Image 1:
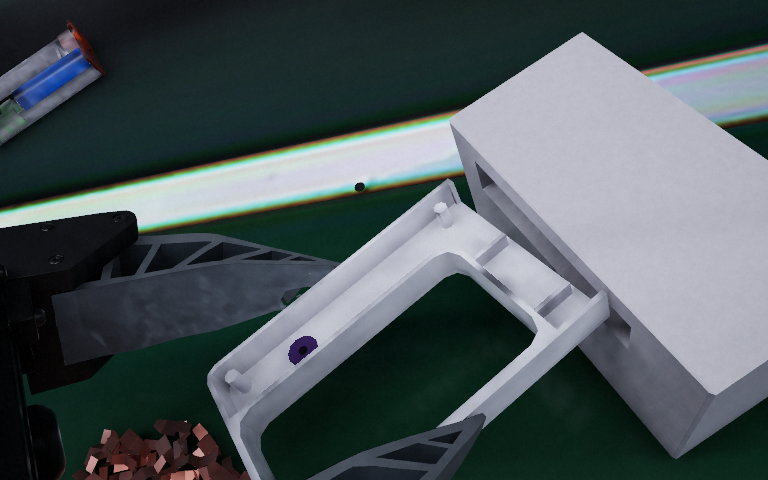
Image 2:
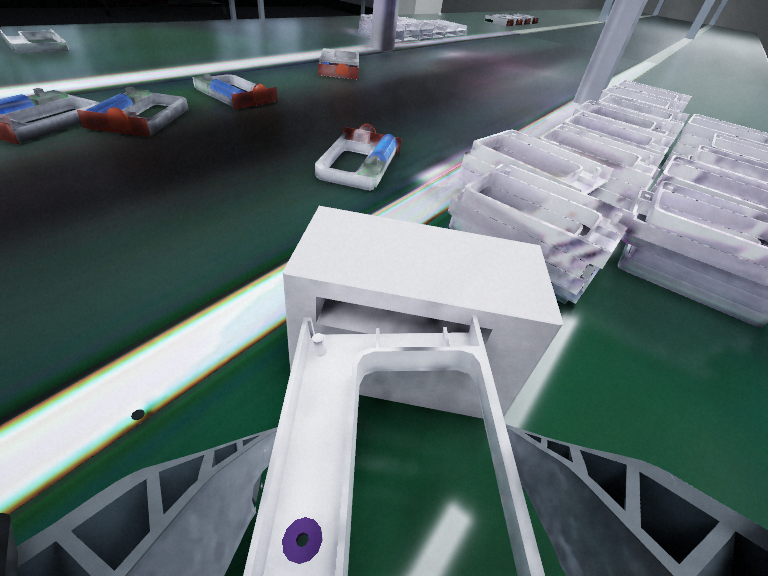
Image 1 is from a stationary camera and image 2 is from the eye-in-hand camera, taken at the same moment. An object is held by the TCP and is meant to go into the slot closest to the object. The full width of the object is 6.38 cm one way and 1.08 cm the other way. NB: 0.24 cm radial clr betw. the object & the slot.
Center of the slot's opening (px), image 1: x=545, y=247
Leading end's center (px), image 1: x=520, y=239
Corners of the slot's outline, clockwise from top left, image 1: x=474, y=160, x=631, y=327, x=628, y=349, x=482, y=189
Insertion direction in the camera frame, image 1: [0.84, -0.55, 0.03]
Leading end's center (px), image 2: x=389, y=326
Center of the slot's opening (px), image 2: x=400, y=326
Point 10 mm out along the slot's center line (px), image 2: x=397, y=345
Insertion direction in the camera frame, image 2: [0.14, -0.65, 0.75]
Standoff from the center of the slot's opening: 5 mm
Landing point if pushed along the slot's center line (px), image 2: x=391, y=317
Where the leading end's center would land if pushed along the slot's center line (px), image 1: x=534, y=230
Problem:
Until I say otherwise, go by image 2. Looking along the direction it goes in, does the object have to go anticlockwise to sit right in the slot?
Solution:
No
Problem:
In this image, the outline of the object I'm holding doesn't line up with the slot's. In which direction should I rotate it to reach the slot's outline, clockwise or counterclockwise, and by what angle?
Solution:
Clockwise, 8°.
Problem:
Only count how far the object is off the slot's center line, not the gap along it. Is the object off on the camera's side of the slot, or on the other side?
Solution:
the camera's side
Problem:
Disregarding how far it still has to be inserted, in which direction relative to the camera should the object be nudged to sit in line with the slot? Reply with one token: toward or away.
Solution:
away
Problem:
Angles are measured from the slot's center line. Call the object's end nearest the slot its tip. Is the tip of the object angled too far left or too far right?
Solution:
Too far left
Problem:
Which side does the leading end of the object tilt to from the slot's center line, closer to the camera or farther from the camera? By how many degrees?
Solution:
1 deg farther
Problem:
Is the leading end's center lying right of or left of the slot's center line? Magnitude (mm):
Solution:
4 mm left
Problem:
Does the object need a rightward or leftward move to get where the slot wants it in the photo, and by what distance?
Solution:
Rightward, 4 mm
